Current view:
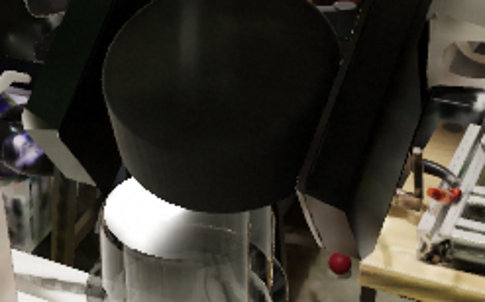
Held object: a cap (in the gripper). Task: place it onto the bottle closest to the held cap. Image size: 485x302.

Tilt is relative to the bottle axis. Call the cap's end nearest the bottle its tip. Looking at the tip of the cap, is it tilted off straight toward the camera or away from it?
Away
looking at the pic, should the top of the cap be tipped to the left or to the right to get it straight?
right
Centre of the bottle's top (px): (185, 207)
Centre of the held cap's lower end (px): (230, 122)
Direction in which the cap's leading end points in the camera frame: [0.13, 0.65, 0.75]
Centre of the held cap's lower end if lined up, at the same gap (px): (184, 120)
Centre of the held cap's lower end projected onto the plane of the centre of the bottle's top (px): (229, 210)
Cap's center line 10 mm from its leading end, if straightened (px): (231, 53)
